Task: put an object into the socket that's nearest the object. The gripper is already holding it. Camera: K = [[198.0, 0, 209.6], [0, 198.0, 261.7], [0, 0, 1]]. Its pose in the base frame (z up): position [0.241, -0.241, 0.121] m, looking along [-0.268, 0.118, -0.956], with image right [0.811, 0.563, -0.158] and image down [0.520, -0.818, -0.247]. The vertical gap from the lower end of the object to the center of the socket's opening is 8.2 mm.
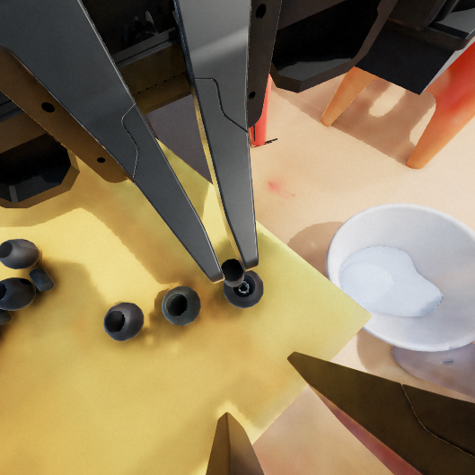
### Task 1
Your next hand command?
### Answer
Move the object 0.3 cm right and 0.2 cm down in the image. Then slide it straight in.
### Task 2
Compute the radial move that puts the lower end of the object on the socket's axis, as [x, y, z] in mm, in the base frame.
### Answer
[4.1, 0.2, 0.0]
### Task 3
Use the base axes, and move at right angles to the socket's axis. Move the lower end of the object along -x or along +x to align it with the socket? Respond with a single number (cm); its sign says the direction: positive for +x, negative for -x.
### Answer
0.4
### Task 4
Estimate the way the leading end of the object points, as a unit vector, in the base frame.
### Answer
[0.00, -0.02, -1.00]
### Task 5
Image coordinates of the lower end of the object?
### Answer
[233, 277]
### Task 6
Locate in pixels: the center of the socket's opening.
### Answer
[243, 285]
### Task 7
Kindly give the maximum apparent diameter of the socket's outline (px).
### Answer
22 px
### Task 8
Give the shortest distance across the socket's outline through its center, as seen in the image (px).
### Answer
22 px
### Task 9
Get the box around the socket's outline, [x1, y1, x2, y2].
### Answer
[232, 274, 254, 296]
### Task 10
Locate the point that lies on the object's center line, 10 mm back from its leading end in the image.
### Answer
[232, 271]
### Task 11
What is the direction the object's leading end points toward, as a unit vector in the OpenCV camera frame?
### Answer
[0.15, 0.26, 0.95]
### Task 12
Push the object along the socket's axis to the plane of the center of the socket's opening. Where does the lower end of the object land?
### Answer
[234, 280]
